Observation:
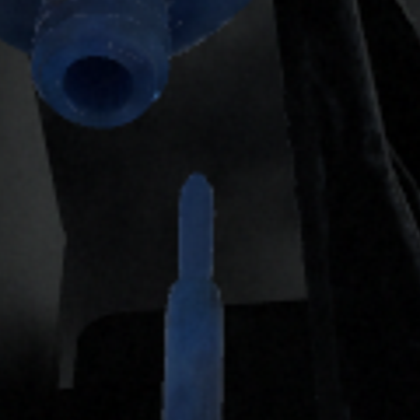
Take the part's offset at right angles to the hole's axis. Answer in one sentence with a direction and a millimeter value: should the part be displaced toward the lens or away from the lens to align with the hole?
It should be displaced 5 mm toward the lens.
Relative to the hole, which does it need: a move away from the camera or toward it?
toward
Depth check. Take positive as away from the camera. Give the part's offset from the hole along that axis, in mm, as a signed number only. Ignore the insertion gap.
+5
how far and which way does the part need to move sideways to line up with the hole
9 mm left
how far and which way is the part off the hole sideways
9 mm right
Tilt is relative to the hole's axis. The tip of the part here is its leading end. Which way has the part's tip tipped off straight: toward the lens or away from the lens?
Toward the lens, by 4°.
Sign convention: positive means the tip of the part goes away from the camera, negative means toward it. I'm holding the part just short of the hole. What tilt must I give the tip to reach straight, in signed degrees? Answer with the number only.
4
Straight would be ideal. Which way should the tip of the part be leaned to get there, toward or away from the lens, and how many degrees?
Away from the lens, 4°
